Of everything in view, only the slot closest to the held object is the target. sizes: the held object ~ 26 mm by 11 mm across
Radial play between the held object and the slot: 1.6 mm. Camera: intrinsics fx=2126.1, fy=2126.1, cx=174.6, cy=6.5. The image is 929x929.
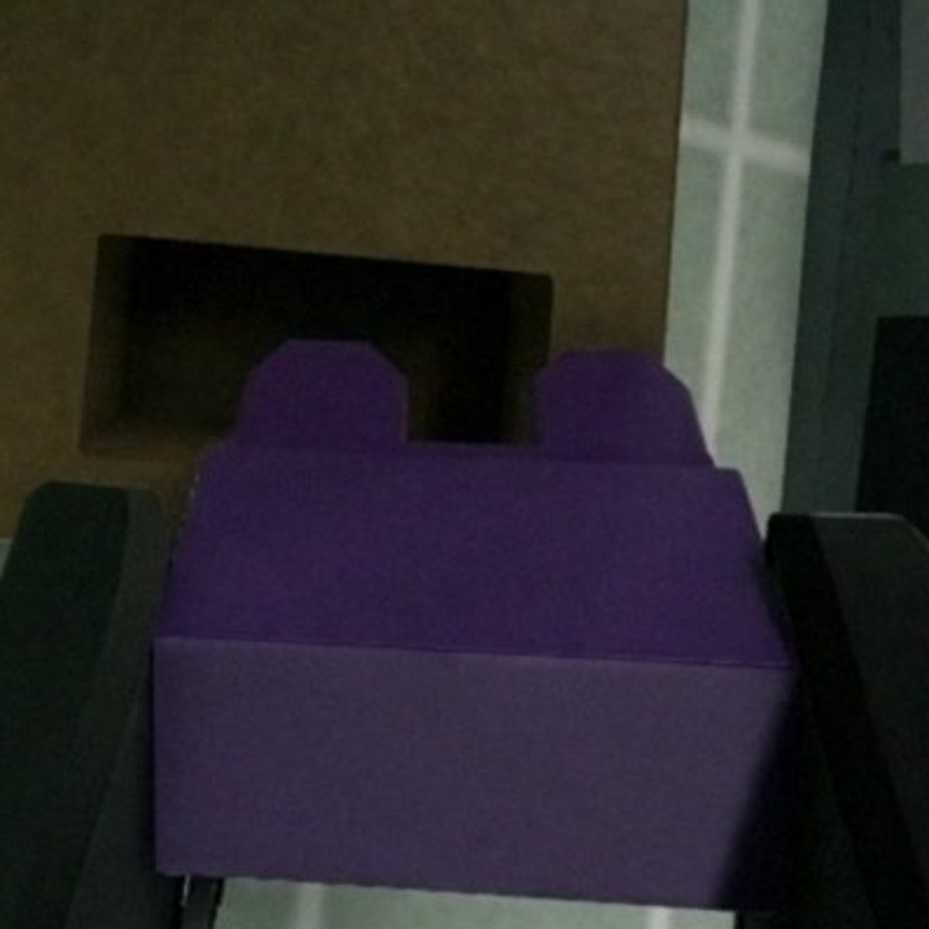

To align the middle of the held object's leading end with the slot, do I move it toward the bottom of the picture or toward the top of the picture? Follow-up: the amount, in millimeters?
0 mm

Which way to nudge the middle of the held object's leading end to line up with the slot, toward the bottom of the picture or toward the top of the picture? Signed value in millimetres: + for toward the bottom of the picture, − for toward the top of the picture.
0

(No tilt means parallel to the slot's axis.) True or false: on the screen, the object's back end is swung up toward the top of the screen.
False

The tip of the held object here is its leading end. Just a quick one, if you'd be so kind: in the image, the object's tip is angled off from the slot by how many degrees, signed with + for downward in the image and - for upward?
-16°

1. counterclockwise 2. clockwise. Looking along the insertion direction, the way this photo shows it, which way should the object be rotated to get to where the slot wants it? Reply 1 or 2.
2

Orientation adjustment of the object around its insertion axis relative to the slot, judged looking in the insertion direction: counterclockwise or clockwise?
clockwise

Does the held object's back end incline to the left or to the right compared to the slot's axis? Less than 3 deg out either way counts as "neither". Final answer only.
Left

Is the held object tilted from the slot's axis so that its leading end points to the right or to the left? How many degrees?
Right, 4 deg
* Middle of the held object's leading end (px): [466, 372]
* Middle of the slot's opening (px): [315, 364]
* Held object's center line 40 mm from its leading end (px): [467, 689]
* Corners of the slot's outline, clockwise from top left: [98, 232], [554, 274], [537, 501], [77, 454]
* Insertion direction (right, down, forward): [0.06, 0.11, 0.99]
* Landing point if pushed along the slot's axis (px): [462, 368]
